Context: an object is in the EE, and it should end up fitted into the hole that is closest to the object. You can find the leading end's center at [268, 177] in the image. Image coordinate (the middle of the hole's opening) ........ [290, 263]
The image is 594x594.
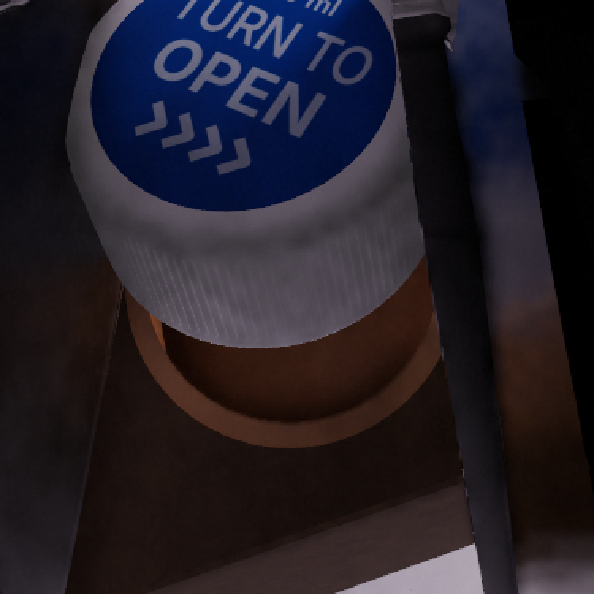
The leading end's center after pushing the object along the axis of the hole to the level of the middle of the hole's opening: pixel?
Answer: [301, 307]
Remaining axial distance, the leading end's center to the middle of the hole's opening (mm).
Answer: 30.0 mm
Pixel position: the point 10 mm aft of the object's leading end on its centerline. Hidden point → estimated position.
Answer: [251, 108]
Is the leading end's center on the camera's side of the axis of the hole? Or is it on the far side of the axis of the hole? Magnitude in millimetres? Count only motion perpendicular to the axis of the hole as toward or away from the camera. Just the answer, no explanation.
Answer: 5.0 mm to the camera's side
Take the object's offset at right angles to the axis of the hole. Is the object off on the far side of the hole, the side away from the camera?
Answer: No
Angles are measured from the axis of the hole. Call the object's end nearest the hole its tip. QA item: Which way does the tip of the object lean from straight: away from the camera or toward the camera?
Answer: The tip leans 7° toward the camera.
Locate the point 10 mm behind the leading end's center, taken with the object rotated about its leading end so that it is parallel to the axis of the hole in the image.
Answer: [254, 120]
